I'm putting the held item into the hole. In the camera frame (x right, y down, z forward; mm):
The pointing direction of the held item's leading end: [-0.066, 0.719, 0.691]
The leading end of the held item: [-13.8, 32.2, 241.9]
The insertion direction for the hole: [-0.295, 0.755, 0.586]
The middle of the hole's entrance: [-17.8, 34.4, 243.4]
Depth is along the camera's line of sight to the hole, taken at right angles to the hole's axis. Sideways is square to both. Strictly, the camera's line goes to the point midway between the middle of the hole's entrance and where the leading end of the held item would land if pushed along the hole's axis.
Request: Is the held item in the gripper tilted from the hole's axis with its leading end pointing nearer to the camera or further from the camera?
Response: further

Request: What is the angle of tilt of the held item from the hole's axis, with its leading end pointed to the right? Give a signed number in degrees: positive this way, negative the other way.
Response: +12

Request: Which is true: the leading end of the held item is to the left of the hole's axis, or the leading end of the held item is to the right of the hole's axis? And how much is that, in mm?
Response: right, 2.9 mm

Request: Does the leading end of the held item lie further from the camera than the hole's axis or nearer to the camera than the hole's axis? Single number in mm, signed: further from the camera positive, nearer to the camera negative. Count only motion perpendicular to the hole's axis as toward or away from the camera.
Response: +0.8
